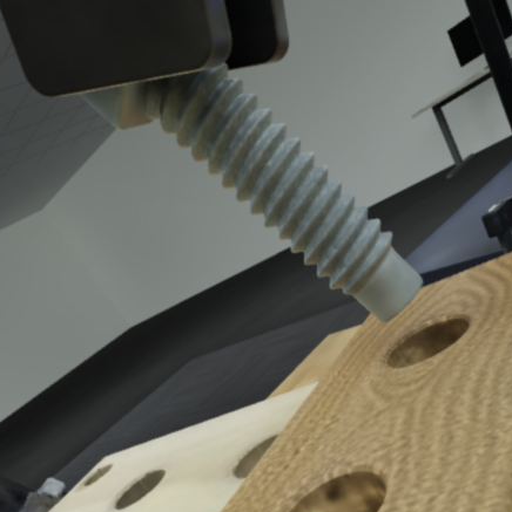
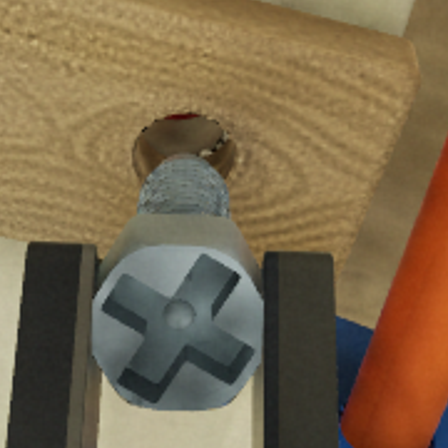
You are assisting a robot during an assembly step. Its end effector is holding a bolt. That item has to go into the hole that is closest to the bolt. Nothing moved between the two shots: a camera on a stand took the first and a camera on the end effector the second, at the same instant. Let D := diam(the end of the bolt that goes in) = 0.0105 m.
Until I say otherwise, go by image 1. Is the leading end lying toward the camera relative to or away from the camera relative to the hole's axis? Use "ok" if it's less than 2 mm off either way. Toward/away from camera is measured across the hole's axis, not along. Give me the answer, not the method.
ok
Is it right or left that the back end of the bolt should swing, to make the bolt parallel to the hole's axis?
Right
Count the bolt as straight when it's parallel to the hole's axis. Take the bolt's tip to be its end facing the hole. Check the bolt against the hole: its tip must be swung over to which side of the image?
Left
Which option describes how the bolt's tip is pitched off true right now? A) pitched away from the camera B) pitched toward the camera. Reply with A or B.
B
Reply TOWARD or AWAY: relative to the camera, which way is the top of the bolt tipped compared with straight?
AWAY
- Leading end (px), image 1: x=403, y=302
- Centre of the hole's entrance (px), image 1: x=425, y=340
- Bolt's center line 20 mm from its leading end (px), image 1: x=299, y=200
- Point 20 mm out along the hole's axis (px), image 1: x=362, y=215
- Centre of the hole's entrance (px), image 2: x=184, y=157
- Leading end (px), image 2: x=184, y=183
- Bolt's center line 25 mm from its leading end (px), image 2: x=182, y=242
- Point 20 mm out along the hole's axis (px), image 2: x=183, y=246
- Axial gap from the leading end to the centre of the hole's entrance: 0.0067 m
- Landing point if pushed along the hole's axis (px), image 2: x=185, y=155
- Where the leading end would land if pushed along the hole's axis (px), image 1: x=423, y=341
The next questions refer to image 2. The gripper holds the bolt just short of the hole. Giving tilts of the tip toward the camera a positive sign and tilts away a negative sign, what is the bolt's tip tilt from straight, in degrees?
-18°
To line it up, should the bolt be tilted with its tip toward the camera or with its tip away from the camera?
Tilt it 18° with its tip toward the camera.
